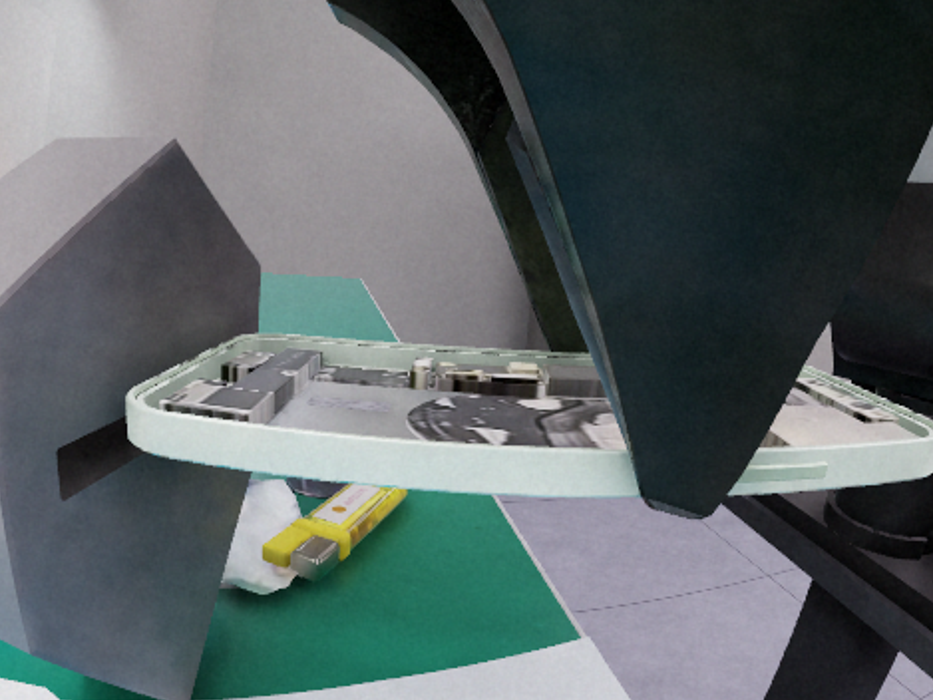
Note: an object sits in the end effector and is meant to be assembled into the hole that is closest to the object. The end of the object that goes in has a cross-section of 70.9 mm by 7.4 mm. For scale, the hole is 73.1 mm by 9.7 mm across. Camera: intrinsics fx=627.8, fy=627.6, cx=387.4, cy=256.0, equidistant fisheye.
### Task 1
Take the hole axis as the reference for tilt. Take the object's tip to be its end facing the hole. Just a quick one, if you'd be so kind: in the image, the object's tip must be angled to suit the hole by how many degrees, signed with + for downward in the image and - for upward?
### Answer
-2.5°

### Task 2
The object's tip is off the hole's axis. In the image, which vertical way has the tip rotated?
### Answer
Down

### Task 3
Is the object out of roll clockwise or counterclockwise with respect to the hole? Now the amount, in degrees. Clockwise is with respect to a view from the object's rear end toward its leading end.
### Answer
0.3 degrees clockwise

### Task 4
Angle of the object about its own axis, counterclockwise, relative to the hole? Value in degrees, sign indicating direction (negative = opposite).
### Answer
-0.3

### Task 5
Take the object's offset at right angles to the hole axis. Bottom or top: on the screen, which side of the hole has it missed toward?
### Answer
top

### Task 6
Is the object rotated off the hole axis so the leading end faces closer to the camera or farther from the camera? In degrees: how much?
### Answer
3.6 degrees closer

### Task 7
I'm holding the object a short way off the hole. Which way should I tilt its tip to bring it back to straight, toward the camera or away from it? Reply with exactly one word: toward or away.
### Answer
away

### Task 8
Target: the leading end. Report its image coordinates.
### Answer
[190, 374]

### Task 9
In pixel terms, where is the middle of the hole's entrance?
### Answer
[168, 416]

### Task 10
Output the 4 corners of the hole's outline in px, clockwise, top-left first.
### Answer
[56, 449], [239, 360], [238, 395], [61, 502]

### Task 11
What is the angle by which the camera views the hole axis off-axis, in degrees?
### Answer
61.1

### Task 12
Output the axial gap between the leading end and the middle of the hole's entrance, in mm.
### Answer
3.9

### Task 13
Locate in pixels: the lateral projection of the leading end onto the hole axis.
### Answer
[183, 420]

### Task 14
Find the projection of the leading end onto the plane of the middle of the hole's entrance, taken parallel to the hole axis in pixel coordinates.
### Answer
[174, 372]
